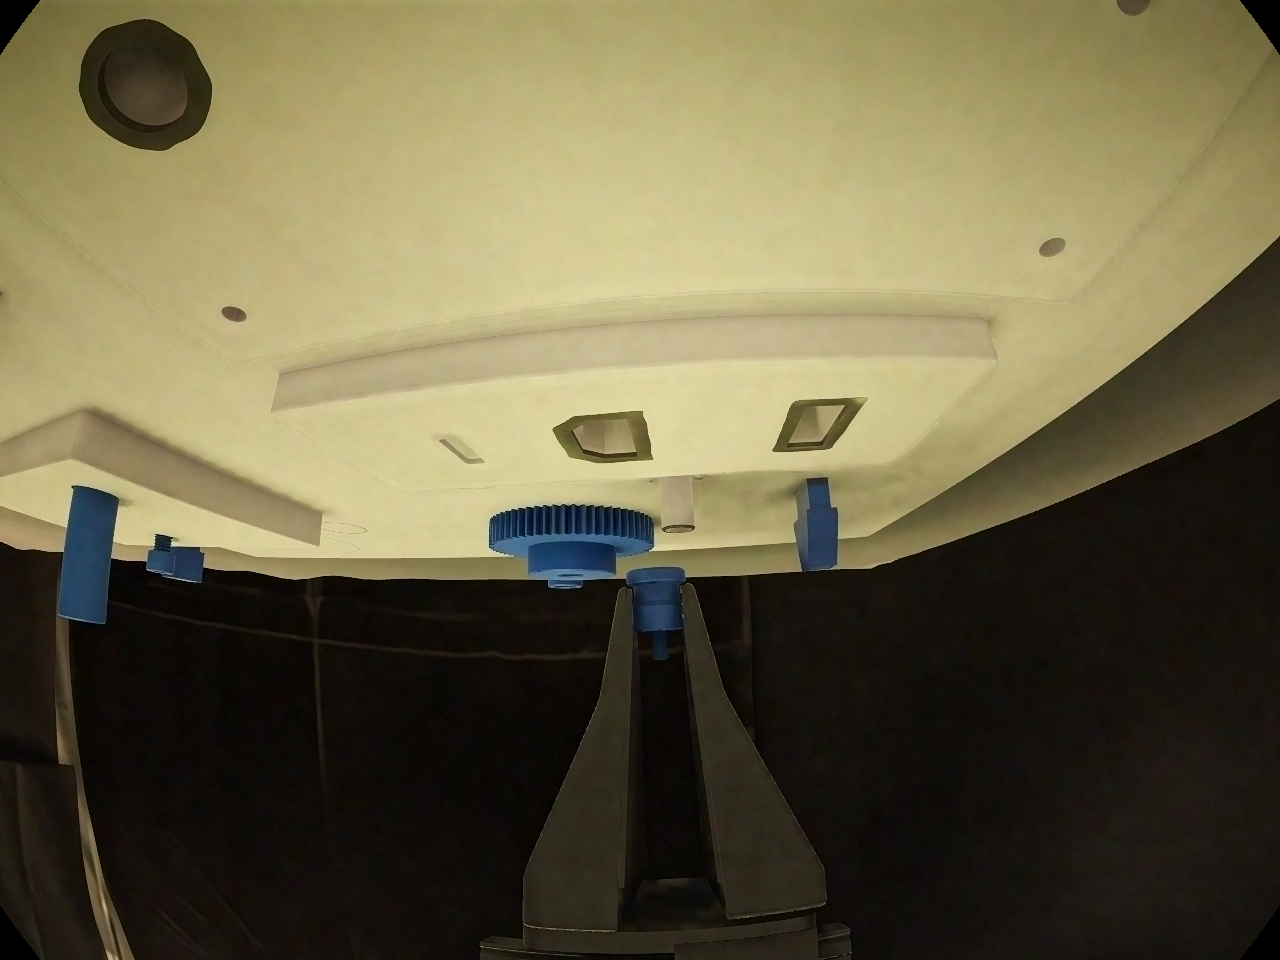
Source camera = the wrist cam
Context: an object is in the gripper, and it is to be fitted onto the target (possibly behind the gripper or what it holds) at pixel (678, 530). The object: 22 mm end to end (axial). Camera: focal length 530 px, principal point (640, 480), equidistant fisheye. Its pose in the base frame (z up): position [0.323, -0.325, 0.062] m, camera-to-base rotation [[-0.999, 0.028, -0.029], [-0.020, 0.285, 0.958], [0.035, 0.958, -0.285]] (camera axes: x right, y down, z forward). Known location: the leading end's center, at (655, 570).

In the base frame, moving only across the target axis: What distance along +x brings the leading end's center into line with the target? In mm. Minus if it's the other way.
-6.1
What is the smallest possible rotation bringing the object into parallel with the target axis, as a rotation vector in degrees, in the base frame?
[-1, 1, 0]
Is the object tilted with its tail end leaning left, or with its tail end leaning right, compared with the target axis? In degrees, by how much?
Right, 1 deg
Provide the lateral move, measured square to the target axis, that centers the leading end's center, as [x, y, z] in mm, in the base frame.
[-6.1, -2.4, 0.0]
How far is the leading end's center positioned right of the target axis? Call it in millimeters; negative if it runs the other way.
-6.3
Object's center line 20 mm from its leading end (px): (660, 649)
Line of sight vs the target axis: 79 deg
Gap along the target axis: 9.7 mm
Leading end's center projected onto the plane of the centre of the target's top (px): (653, 532)
